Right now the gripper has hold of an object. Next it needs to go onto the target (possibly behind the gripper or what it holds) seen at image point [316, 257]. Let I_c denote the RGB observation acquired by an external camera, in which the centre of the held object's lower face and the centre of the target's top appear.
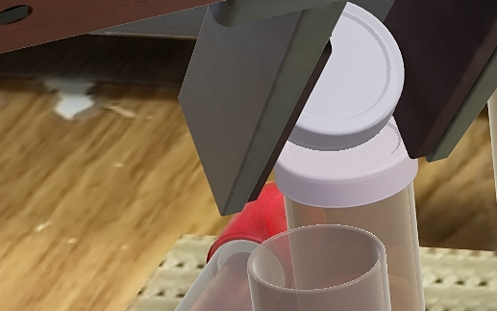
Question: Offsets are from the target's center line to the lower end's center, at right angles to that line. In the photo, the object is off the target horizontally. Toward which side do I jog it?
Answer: The left side

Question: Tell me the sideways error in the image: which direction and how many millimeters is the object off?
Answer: Right, 3.8 mm

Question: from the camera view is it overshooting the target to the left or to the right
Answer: to the right

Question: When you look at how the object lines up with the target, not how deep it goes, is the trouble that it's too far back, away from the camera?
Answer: Yes

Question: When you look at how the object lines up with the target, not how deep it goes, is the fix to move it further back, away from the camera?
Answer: No

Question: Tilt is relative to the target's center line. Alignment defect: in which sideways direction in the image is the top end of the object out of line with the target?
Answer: Right

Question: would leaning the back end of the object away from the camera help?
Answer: yes
